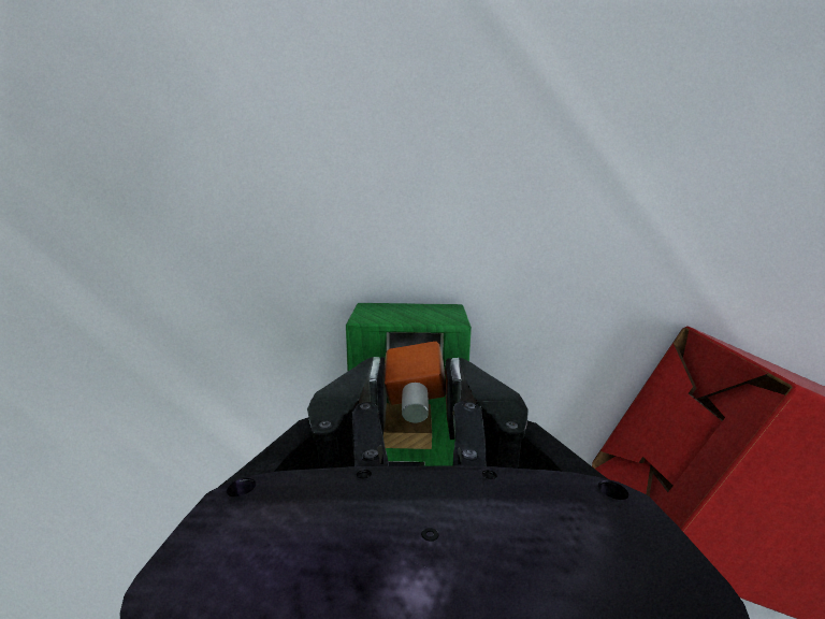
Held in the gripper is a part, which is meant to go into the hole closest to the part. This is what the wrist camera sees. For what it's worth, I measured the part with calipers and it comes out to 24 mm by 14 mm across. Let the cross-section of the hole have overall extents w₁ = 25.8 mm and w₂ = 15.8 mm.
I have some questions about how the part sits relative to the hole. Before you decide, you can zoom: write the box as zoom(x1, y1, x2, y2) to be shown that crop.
zoom(350, 280, 500, 430)
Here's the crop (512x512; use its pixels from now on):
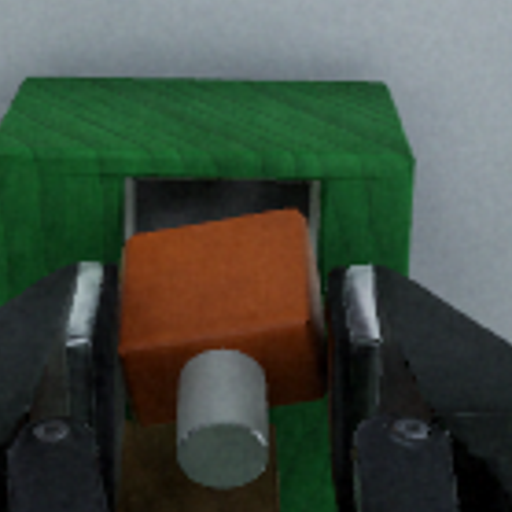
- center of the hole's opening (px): [221, 237]
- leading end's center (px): [221, 256]
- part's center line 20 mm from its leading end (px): [222, 358]
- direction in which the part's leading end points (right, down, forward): [0.00, -0.50, 0.87]
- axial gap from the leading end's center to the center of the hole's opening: 4.5 mm
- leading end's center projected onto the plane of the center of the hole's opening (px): [221, 242]
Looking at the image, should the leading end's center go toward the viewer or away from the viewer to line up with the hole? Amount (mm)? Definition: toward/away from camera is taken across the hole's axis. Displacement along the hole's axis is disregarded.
0.7 mm toward
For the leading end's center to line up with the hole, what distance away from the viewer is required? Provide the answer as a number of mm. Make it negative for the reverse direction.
-0.7
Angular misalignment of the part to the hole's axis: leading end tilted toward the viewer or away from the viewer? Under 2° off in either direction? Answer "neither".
toward
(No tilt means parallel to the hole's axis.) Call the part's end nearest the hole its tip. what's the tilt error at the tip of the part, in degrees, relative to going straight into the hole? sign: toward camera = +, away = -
+13°
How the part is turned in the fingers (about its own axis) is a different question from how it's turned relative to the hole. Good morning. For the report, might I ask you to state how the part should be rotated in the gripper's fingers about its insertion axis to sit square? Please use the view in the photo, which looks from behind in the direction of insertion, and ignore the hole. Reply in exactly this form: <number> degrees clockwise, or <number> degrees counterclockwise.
12 degrees clockwise
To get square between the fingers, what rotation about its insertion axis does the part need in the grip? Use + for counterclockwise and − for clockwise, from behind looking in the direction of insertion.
-12°
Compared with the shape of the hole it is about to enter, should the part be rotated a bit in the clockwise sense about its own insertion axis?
Yes
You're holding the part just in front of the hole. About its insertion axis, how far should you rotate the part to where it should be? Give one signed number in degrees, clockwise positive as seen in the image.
+12°
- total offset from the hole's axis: 0.7 mm
